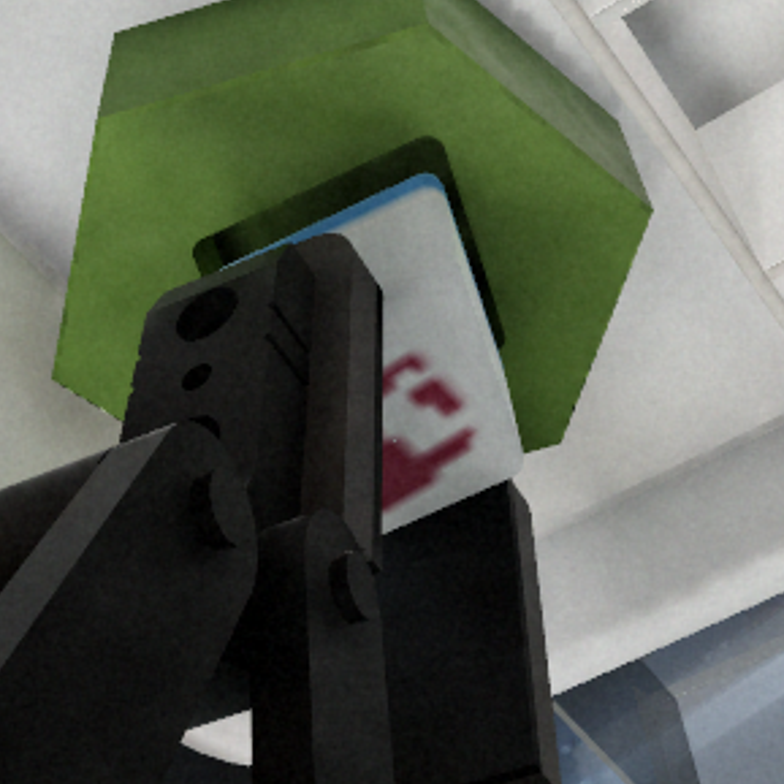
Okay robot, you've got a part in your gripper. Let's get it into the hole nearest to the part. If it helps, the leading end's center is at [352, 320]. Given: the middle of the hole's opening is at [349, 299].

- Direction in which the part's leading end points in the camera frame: [-0.11, -0.48, 0.87]
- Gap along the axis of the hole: 1.4 mm
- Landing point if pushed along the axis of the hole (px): [351, 312]
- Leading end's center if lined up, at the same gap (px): [350, 306]

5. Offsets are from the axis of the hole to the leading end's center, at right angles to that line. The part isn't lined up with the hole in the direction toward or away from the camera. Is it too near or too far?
Too far

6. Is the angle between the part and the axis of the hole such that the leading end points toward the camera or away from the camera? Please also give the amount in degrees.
Away, 0.5°
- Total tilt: 1.1°
